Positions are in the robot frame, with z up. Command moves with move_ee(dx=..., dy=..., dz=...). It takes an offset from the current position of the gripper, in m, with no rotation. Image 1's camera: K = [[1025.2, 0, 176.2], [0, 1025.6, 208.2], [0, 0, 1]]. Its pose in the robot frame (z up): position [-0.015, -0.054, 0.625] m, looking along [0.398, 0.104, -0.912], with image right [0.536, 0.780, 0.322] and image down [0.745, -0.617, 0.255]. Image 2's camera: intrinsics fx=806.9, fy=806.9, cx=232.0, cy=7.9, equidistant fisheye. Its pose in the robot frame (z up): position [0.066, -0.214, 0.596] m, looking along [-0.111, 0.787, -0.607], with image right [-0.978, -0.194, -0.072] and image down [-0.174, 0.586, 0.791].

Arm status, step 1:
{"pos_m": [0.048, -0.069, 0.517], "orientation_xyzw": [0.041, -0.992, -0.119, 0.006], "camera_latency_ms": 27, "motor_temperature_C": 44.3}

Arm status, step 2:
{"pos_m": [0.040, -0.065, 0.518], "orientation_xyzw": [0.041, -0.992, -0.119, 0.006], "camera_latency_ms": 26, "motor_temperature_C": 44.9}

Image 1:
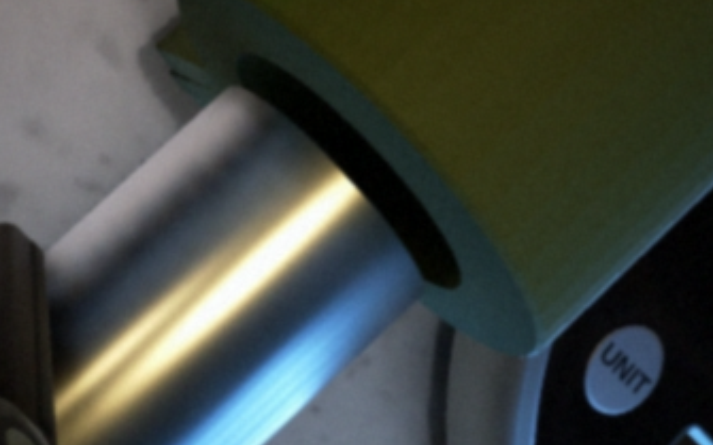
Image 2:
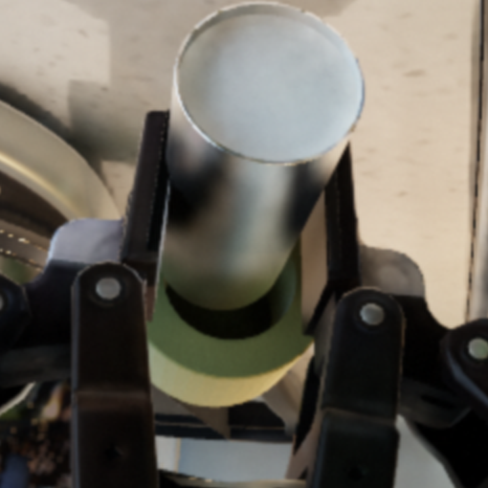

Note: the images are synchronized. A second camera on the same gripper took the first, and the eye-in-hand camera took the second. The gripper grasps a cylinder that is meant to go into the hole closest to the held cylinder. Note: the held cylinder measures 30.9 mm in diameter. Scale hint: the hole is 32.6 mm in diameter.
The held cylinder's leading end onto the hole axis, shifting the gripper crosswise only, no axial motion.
move_ee(dx=-0.003, dy=0.000, dz=0.006)
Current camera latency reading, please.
26 ms
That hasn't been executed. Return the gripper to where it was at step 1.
move_ee(dx=0.008, dy=-0.004, dz=-0.001)
